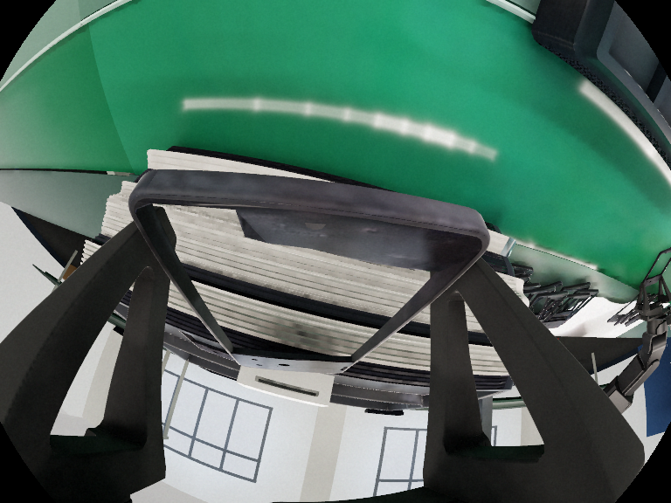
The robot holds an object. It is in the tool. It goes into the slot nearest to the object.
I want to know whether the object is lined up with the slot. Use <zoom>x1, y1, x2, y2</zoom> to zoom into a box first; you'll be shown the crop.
<zoom>110, 120, 400, 410</zoom>
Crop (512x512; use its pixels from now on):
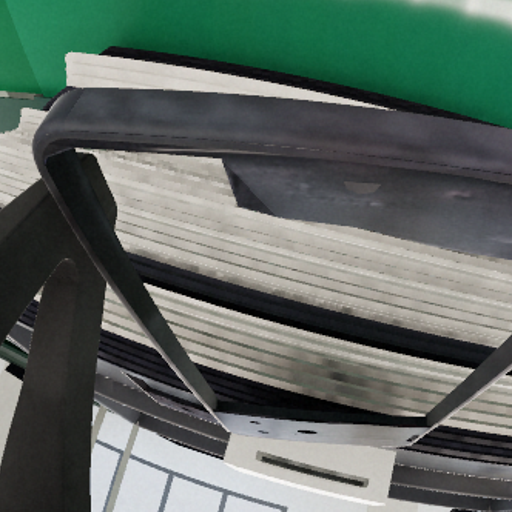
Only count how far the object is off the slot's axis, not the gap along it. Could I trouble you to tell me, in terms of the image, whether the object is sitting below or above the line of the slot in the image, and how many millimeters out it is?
Above, 4.2 mm
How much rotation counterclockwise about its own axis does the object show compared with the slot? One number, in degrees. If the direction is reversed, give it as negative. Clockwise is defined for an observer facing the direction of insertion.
11
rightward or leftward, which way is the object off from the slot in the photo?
rightward
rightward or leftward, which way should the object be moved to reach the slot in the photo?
leftward
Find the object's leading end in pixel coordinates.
(319, 436)
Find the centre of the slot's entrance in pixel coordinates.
(311, 470)
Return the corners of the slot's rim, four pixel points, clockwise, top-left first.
(257, 450), (369, 478), (367, 488), (254, 459)
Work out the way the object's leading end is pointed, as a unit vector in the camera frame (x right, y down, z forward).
[-0.18, 0.57, 0.80]
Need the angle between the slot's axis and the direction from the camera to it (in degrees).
5
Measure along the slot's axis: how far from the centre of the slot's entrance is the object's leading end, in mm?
Can't tell exactly when looking along the axis: probably 100 to 134 mm. A look from the side would settle it.
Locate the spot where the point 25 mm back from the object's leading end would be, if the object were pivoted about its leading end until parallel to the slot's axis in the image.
(320, 426)
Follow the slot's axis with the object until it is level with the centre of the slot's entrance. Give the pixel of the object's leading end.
(315, 464)
